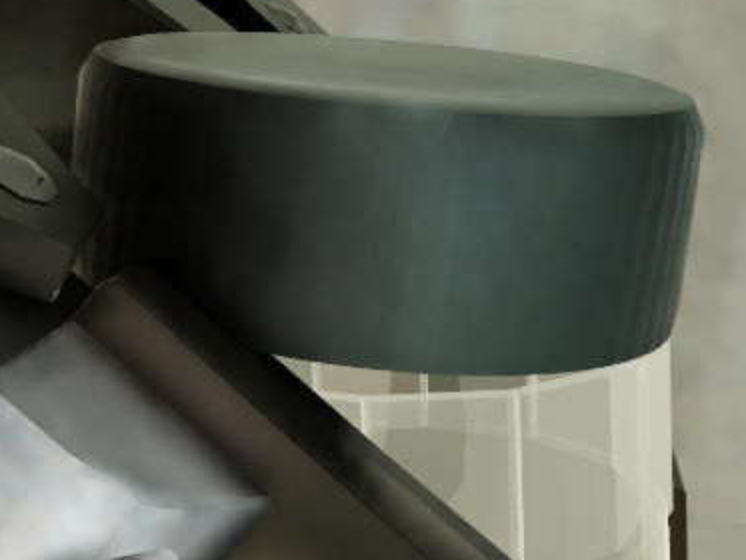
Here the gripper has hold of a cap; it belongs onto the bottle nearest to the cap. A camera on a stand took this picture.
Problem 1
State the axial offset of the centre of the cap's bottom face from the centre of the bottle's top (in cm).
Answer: 0.3

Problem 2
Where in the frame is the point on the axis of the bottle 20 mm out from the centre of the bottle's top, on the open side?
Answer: [386, 42]

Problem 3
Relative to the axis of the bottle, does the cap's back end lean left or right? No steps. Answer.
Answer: right

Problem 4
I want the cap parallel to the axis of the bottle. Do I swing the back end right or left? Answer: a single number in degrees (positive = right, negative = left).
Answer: -8

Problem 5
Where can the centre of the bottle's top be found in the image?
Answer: [395, 328]

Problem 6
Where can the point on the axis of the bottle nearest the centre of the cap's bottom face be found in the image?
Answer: [394, 280]

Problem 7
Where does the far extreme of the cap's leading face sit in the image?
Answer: [361, 220]

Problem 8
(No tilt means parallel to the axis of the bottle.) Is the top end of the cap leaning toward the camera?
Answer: Yes

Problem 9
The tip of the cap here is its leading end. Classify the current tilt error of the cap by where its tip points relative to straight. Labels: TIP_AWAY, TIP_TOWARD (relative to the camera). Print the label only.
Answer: TIP_AWAY

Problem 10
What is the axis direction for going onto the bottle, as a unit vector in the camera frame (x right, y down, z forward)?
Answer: [0.05, 0.99, 0.10]

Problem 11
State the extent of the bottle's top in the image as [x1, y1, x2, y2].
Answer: [148, 276, 664, 401]

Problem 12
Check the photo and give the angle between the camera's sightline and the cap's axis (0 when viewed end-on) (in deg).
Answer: 76

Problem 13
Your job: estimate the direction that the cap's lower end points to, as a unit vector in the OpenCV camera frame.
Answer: [-0.07, 0.98, 0.17]

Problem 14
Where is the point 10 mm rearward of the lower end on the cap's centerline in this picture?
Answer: [373, 141]

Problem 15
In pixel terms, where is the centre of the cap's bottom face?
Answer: [359, 282]

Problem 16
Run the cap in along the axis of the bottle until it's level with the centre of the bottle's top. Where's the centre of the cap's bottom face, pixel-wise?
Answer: [360, 330]

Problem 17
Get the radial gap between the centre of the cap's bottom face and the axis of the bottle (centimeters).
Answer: 0.2
